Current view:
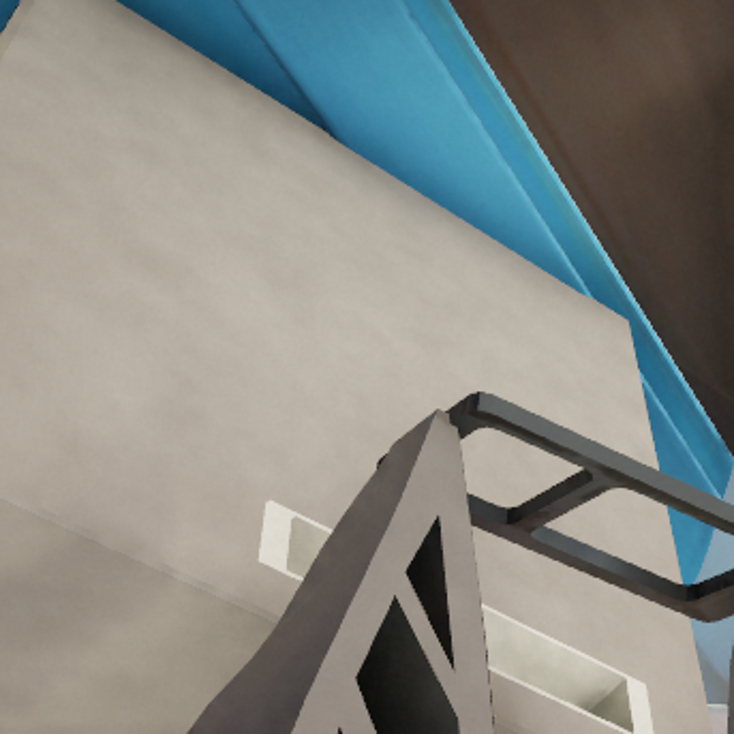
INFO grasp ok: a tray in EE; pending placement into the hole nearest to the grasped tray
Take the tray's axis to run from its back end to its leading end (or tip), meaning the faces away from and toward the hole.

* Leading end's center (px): [547, 551]
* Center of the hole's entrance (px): [469, 627]
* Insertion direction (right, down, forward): [-0.62, 0.67, 0.40]
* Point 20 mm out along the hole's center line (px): [620, 480]
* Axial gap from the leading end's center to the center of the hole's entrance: 18 mm
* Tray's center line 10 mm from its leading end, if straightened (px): [637, 463]
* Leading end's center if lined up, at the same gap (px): [605, 495]
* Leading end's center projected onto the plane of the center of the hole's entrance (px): [402, 693]

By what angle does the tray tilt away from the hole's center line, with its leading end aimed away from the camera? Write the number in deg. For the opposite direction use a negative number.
20

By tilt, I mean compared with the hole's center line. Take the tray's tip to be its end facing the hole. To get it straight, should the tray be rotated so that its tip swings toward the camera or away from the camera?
Toward the camera

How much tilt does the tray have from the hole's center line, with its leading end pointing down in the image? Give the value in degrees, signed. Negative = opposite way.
-12

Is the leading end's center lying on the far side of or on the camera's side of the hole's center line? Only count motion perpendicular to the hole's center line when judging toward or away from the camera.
Camera's side

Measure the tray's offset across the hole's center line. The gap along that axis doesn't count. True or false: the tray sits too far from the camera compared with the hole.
False

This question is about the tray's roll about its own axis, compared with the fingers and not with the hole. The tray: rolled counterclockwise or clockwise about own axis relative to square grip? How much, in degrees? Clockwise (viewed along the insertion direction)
2 degrees clockwise

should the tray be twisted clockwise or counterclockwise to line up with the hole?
clockwise

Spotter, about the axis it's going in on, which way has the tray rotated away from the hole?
Counterclockwise
